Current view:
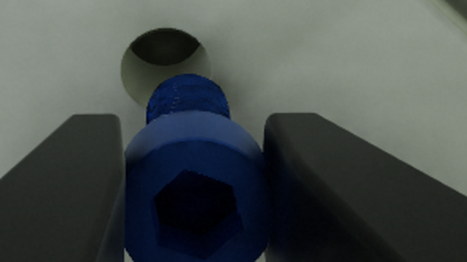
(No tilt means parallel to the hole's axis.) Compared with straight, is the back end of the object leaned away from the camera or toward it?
Toward the camera
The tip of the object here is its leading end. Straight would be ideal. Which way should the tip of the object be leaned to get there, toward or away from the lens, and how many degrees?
Toward the lens, 5°
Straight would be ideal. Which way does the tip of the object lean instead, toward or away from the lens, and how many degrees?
Away from the lens, 5°
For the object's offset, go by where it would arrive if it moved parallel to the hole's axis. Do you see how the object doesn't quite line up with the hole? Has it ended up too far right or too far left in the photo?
It's ended up too far right.
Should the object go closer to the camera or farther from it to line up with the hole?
Closer
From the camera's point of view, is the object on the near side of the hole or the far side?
The far side.
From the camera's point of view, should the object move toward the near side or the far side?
Toward the near side.
